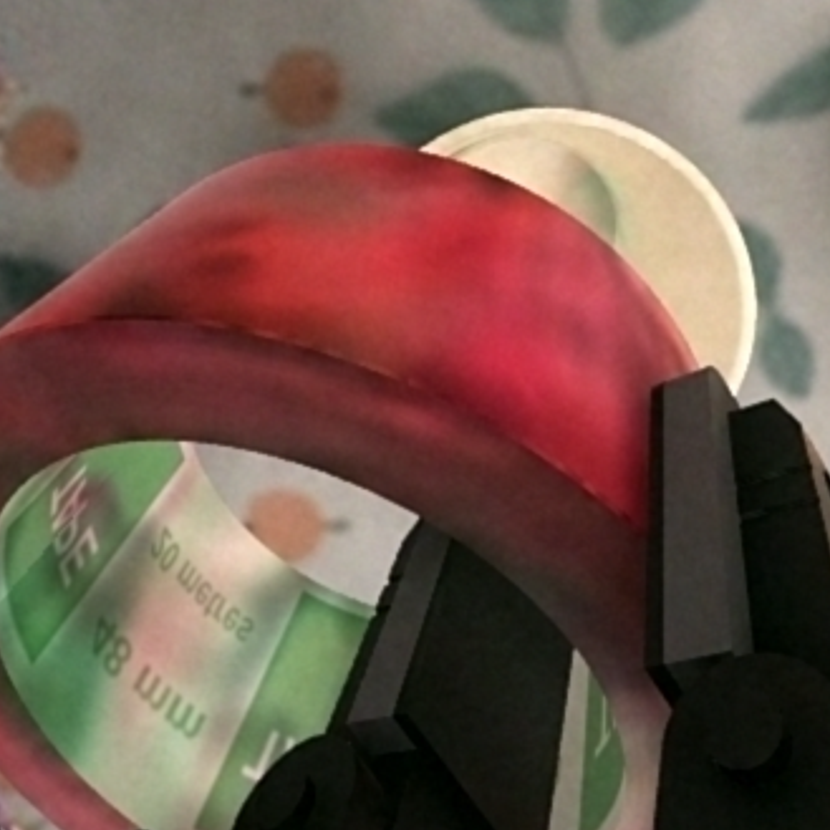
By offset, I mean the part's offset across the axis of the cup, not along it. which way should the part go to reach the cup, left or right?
right
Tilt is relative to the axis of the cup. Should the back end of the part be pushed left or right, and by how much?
Right, 11°
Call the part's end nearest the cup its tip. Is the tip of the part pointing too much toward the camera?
Yes
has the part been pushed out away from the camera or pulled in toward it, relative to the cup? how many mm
pushed out away from the camera, 16.0 mm
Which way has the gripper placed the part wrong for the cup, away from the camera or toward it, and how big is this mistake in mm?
Away from the camera, 16.0 mm.
